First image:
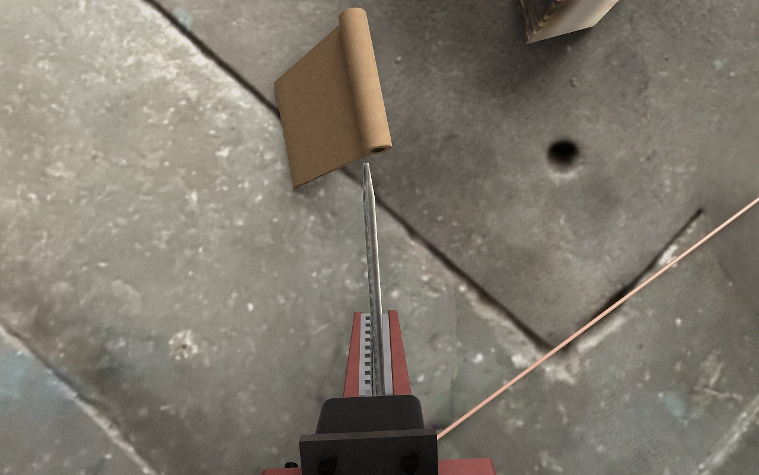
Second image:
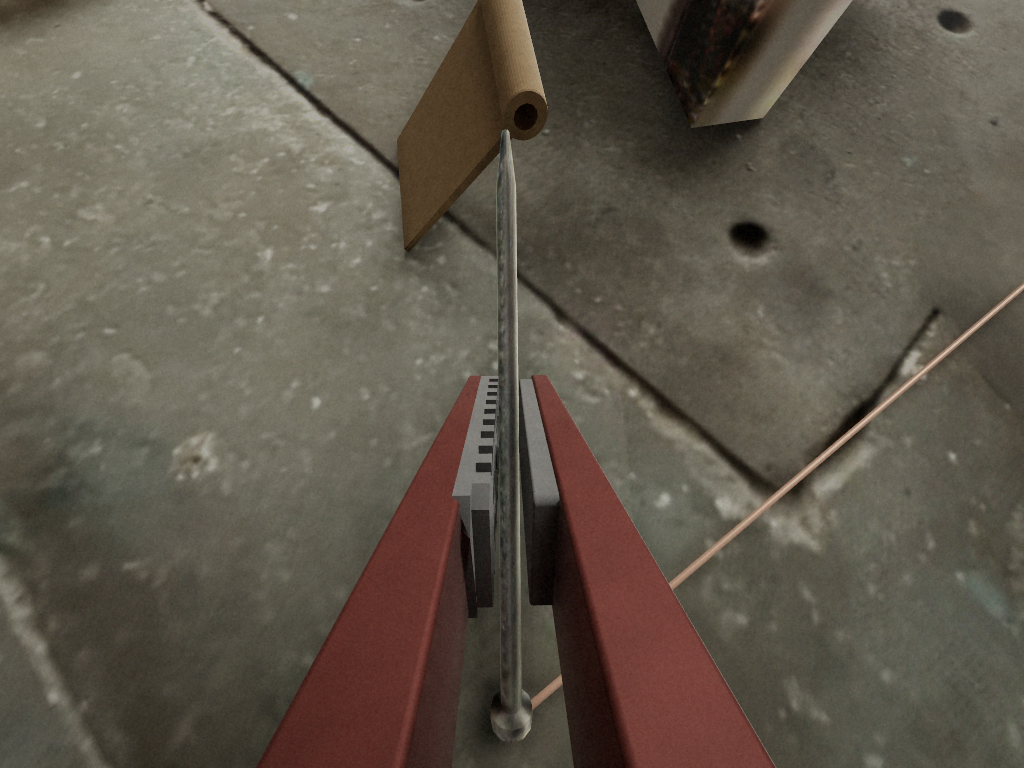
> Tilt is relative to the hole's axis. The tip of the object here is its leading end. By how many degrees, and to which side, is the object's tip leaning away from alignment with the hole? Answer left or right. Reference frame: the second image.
11 degrees, right

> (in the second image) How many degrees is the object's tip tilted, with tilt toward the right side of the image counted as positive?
11°

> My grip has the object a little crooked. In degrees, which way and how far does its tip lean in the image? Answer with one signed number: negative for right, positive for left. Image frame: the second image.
-11°

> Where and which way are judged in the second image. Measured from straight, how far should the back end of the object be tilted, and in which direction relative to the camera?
13°, toward the camera

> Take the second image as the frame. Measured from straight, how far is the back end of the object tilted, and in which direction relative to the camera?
13°, away from the camera

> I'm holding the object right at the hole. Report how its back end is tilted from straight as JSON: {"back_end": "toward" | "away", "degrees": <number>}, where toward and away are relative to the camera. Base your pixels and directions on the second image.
{"back_end": "away", "degrees": 13}

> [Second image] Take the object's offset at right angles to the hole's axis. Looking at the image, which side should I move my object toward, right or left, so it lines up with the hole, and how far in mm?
Right, 6 mm

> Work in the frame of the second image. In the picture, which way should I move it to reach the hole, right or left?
right
